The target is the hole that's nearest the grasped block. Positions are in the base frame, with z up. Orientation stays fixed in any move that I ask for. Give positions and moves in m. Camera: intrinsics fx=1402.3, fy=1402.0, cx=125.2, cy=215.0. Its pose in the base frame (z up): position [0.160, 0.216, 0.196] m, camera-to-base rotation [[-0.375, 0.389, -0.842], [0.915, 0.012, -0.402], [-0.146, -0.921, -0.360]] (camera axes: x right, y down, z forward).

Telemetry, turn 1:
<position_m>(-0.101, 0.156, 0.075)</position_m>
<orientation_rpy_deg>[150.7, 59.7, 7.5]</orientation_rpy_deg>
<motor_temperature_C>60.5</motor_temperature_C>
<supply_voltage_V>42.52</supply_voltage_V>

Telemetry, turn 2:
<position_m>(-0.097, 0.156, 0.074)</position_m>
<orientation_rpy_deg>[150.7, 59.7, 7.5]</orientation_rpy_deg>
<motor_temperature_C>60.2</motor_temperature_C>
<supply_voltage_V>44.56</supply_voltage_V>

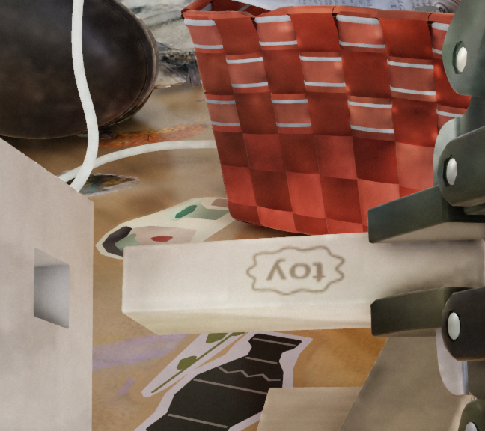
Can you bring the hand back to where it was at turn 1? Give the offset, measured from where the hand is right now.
(-0.004, 0.000, 0.001)
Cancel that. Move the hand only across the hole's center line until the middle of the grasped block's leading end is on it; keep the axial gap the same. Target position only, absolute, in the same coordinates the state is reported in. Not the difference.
(-0.103, 0.155, 0.072)
